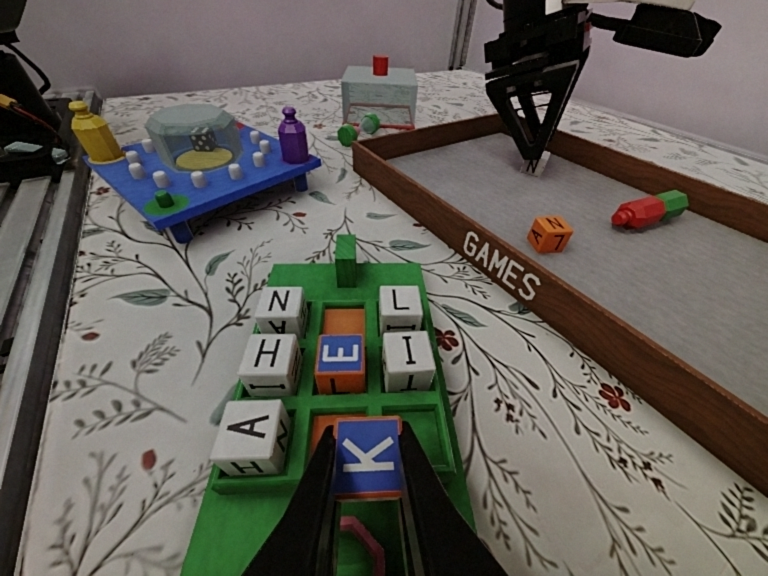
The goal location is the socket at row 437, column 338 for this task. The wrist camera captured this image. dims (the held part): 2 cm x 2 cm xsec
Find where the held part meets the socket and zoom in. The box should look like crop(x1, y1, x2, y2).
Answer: crop(220, 276, 520, 576)
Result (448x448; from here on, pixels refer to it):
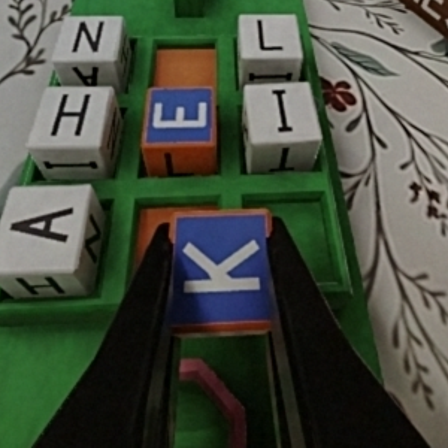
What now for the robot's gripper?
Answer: Swing the held part's top 7° further from the camera, pivoting on its leading end. Shift the held part 9.4 mm to the left and 14.7 mm further from the camera. Then guide it straight in.
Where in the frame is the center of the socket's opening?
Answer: (176, 241)
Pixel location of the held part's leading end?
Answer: (221, 281)
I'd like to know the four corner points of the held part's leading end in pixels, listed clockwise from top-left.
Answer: (177, 233), (263, 230), (270, 334), (173, 339)
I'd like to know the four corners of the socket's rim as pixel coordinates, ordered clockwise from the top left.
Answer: (135, 198), (220, 195), (222, 290), (125, 295)
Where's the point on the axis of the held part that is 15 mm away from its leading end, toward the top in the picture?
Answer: (221, 270)
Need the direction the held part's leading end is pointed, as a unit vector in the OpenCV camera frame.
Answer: [-0.04, 0.60, 0.80]
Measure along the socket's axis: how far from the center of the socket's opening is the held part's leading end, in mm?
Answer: 13.7 mm
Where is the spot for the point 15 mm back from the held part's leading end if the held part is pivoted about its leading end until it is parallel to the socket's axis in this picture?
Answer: (221, 259)
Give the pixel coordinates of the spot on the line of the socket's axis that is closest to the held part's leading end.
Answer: (172, 221)
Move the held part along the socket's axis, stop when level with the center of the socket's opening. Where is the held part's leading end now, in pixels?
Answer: (221, 297)
